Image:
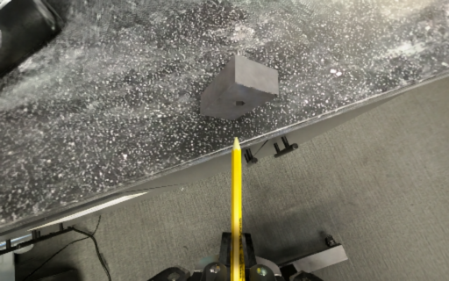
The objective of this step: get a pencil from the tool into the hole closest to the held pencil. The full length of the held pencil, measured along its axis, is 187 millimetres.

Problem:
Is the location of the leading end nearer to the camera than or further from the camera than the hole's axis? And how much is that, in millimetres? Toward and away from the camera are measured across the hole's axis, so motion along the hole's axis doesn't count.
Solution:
Nearer, 4 mm
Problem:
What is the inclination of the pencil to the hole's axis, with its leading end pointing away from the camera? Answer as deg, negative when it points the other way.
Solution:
-2
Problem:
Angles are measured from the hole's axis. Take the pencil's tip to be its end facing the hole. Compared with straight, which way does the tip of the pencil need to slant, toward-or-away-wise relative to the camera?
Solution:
Away from the camera
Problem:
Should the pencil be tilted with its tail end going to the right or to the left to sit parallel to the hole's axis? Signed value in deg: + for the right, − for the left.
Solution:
0
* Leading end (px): (236, 136)
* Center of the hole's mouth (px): (238, 103)
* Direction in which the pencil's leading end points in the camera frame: [0.01, -0.99, 0.16]
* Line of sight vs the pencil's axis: 79°
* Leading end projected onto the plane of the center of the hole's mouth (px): (236, 101)
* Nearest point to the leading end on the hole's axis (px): (239, 137)
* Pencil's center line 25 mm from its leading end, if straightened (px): (236, 168)
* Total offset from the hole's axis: 5 mm
